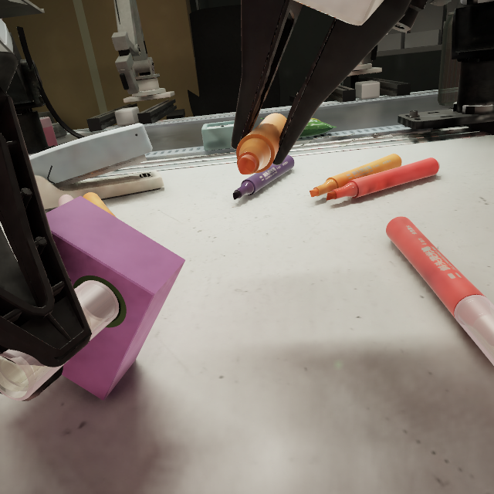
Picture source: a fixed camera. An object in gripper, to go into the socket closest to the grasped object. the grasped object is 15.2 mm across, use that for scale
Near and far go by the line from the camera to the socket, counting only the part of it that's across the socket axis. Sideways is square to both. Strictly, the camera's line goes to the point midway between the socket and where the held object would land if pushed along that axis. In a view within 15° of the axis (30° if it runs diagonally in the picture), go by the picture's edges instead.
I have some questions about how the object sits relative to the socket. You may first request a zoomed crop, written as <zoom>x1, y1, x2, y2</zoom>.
<zoom>0, 210, 230, 440</zoom>
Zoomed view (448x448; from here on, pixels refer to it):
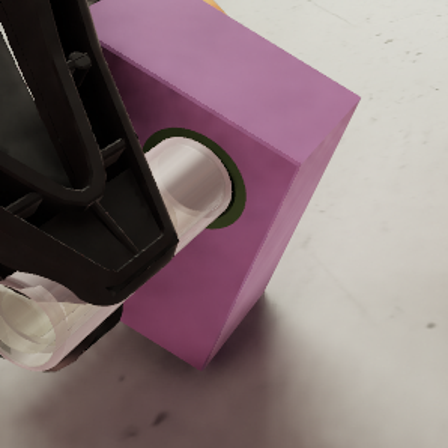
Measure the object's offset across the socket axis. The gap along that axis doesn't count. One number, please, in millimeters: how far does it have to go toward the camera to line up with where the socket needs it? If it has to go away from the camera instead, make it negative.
-4.2 mm
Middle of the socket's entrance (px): x=192, y=179
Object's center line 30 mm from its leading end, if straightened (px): x=58, y=299
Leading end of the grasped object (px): x=191, y=177
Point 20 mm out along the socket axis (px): x=114, y=251
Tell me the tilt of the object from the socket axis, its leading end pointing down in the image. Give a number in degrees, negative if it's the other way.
2
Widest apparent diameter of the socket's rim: 96 px
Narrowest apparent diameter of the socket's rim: 66 px
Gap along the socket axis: 3.5 mm
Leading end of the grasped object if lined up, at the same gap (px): x=180, y=191
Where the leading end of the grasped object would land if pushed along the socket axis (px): x=203, y=166
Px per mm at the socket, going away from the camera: 4.1
